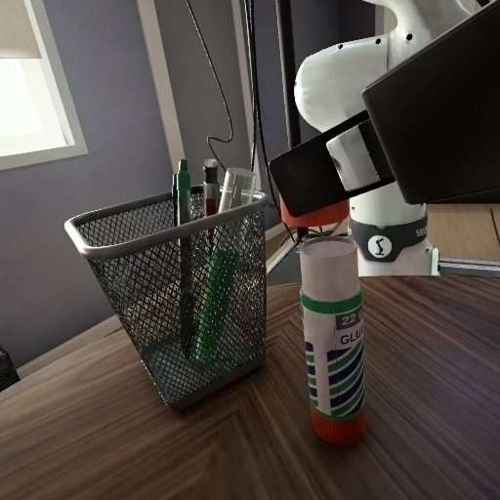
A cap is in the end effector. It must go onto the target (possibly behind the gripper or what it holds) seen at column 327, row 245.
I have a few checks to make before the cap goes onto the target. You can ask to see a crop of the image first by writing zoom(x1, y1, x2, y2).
zoom(250, 170, 380, 300)
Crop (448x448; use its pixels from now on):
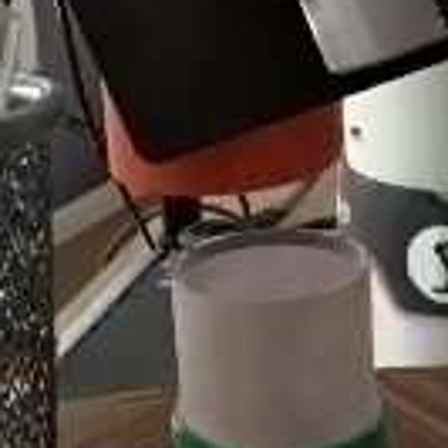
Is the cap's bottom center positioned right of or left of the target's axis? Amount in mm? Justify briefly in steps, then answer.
Bottom at (224, 160), target at (268, 262)
Gap along the axis ≈ 12.9 mm
Pushed straight on, it lands at (232, 264)
Its miss has a component of 36.4 px left
Scale that way ≈ 8.58 px/mm
Offset = 36.4 / 8.58 = 4.2 mm
Final answer: 4.2 mm left
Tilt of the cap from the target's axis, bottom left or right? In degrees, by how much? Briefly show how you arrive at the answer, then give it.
Bottom at (224, 160)
10 mm back along its center line: (218, 75)
If it were straight, that would be at (218, 75)
The difference has a component of 0.2 px left
At about 9.06 px/mm, that's 0.2 / 9.06 = 0.0 mm
Its rear end leans asin(0.0 / 10) = 0° that way
Final answer: 0 degrees
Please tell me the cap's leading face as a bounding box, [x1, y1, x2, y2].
[111, 128, 341, 197]
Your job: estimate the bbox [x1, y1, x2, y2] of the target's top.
[170, 227, 370, 301]
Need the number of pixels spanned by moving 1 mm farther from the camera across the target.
3.1
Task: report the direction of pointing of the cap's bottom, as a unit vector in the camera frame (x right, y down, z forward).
[0.14, 0.92, 0.36]
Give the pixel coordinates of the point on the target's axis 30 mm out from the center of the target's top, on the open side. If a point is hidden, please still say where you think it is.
(253, 8)
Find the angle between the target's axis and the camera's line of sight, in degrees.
68
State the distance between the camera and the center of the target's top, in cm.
14.4 cm
